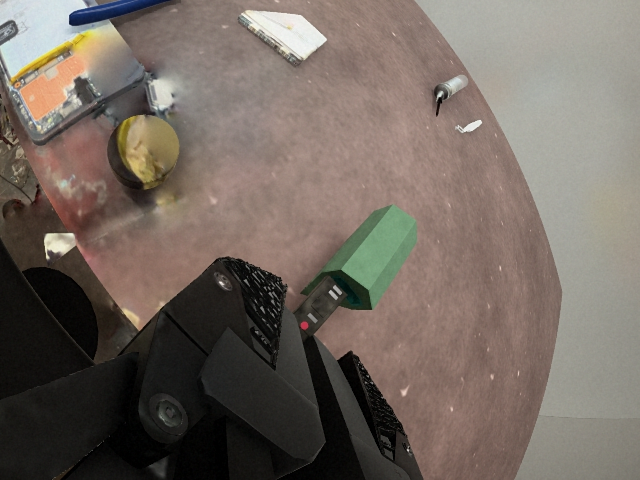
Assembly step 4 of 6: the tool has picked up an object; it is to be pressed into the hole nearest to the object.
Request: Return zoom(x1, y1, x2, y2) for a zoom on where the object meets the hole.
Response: zoom(290, 250, 390, 350)
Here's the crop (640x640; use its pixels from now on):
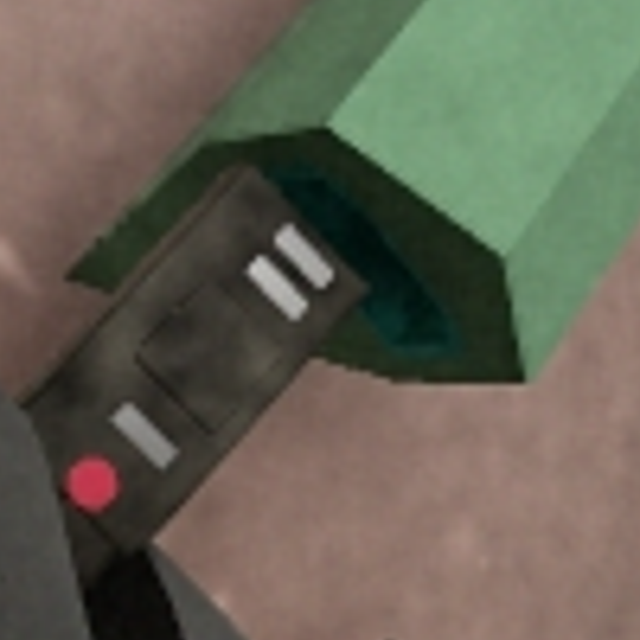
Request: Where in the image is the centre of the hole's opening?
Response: (364, 264)
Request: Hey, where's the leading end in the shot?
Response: (302, 226)
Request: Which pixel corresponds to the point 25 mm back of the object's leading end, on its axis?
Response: (67, 487)
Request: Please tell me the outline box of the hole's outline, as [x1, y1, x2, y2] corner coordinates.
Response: [270, 179, 446, 344]
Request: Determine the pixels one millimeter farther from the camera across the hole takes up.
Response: 6.5
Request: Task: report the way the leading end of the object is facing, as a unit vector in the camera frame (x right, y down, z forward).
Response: [0.64, -0.65, 0.41]
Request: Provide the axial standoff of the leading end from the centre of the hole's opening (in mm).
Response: 1.7 mm
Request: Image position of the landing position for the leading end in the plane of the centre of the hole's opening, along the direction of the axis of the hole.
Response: (315, 210)
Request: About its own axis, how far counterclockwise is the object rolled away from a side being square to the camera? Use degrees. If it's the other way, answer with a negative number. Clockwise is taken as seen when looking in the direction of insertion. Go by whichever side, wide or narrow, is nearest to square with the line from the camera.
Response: -16
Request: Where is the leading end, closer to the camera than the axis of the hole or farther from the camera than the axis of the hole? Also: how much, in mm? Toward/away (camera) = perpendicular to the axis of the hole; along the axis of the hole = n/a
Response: closer, 1.9 mm
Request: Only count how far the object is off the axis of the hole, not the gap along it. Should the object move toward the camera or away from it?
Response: away
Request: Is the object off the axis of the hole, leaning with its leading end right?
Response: yes
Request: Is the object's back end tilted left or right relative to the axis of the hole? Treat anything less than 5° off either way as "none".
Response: none
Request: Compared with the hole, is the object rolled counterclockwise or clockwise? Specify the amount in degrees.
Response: counterclockwise, 9°
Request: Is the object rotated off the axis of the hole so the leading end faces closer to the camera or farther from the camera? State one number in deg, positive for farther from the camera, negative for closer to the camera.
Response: -7
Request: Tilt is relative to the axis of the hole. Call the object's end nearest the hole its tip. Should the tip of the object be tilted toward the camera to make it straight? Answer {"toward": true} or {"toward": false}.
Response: {"toward": false}
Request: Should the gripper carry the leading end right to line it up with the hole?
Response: yes
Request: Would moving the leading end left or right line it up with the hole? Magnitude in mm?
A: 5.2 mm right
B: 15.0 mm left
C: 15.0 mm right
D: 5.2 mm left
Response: A
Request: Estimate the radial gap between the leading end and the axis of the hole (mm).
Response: 5.5 mm
